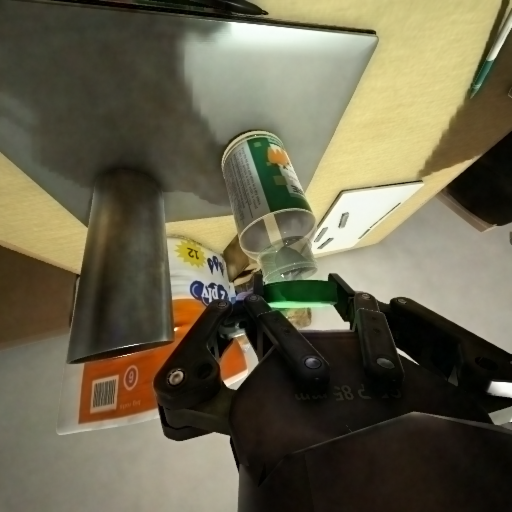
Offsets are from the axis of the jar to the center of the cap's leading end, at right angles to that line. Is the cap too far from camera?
No
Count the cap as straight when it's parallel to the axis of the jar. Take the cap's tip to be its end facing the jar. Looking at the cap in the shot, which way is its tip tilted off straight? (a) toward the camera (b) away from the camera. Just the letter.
a
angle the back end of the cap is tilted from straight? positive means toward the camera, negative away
-2°
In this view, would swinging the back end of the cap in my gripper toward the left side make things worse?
Yes
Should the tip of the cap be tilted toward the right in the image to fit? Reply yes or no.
no
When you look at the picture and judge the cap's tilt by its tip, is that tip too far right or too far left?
The tip is too far right.
